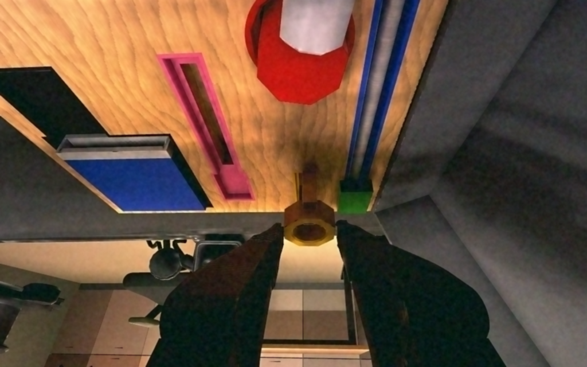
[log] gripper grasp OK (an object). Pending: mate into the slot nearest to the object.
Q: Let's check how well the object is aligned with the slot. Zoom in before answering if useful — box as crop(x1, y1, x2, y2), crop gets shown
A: crop(220, 110, 370, 260)
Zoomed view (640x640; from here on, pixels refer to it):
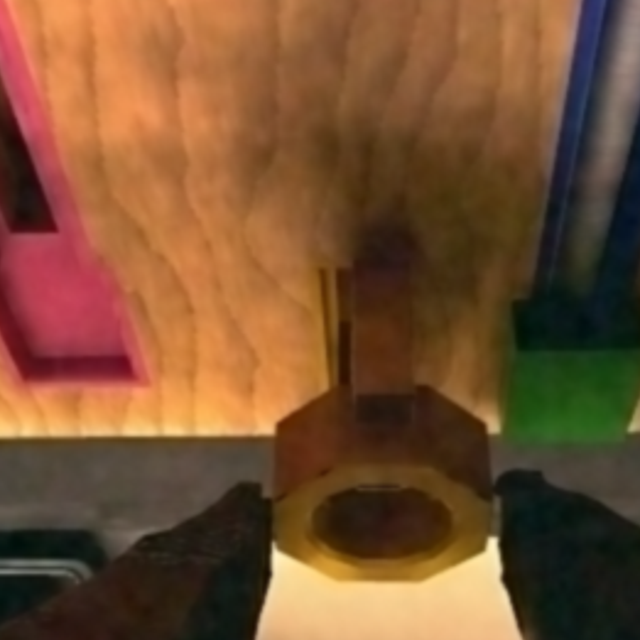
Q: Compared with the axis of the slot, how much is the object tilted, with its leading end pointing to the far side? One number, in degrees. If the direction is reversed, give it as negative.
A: 8.7
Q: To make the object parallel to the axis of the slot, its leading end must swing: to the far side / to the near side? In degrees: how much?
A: near side, 8.7°
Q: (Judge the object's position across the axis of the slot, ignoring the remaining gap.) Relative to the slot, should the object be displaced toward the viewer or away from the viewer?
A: Away from the viewer
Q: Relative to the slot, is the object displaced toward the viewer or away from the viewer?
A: Toward the viewer
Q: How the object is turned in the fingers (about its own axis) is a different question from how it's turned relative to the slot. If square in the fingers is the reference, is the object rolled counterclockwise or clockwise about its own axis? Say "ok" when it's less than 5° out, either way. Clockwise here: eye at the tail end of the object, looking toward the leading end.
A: ok
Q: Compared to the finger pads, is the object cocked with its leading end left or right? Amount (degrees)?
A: 0.0°
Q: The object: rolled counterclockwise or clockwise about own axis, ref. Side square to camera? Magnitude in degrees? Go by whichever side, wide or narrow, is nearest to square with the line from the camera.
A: clockwise, 2.3°
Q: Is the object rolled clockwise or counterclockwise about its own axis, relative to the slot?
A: clockwise
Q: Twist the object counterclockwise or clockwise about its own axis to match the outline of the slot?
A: counterclockwise
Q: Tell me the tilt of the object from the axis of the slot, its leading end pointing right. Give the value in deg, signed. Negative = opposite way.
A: -0.4
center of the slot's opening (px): [362, 349]
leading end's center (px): [377, 351]
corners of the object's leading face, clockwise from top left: [353, 257], [409, 257], [398, 430], [350, 430]
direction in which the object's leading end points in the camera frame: [0.02, -0.74, 0.67]
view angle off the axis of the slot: 58.1°
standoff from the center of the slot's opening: 4.0 mm
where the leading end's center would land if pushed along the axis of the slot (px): [377, 326]
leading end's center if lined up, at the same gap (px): [362, 373]
